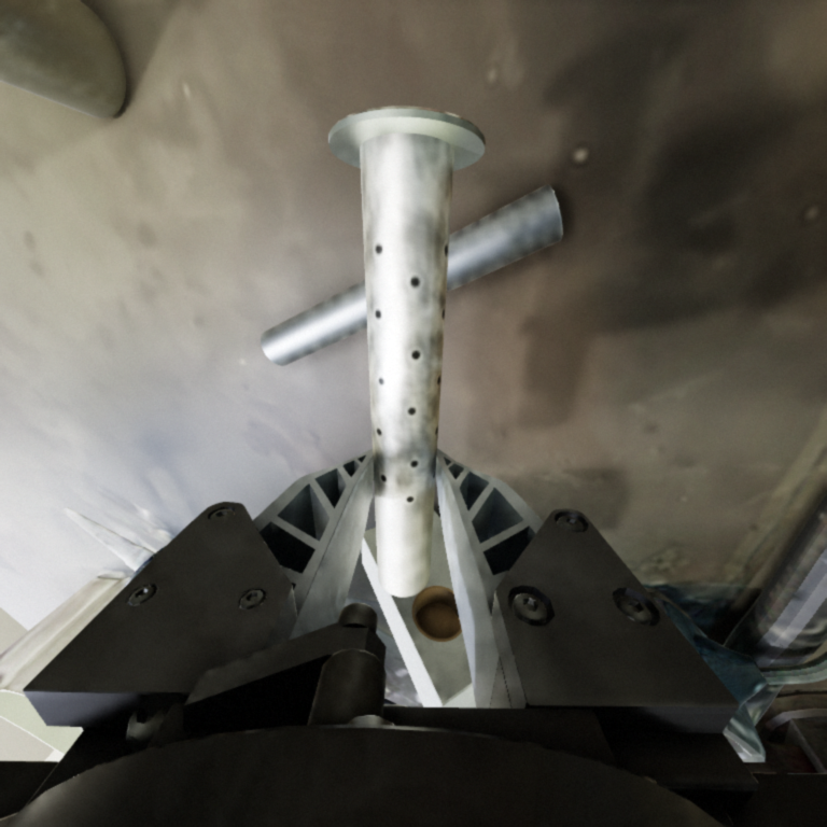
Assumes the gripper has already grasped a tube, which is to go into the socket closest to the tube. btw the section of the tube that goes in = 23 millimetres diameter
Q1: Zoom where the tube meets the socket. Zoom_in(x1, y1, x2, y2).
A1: zoom_in(210, 350, 560, 700)
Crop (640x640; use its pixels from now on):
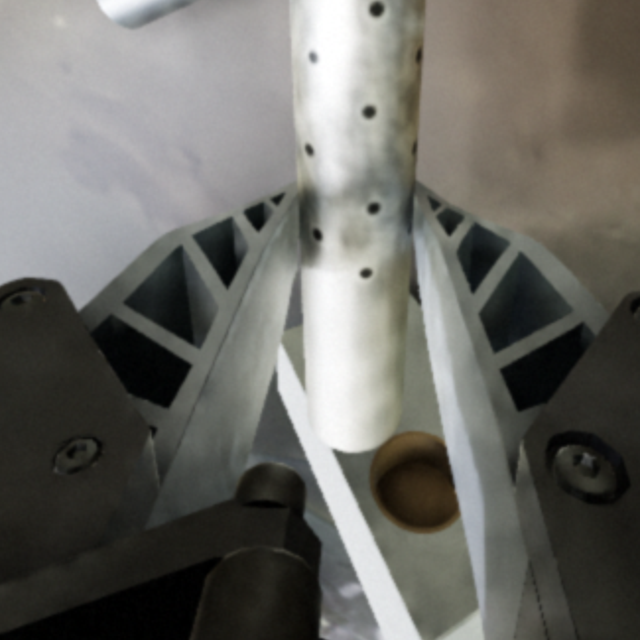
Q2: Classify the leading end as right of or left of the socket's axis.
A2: left
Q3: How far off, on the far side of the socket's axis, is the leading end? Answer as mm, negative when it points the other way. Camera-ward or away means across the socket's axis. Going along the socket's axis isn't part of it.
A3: -6.7
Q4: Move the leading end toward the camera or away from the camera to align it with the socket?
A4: away
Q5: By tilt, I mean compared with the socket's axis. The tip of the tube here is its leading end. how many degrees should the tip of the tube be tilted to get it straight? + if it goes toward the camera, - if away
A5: -1.6°
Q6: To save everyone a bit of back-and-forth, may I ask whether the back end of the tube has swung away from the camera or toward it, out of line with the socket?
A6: Away
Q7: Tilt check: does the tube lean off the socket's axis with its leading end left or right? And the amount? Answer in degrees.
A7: right, 1.4°
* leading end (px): (354, 407)
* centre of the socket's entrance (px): (419, 478)
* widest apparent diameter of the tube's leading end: 95 px
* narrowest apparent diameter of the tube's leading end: 84 px
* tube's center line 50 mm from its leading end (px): (356, 239)
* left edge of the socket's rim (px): (373, 472)
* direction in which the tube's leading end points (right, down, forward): [-0.02, 0.91, 0.41]
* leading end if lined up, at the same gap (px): (429, 392)
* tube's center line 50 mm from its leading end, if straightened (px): (361, 244)
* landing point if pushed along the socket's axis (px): (351, 494)
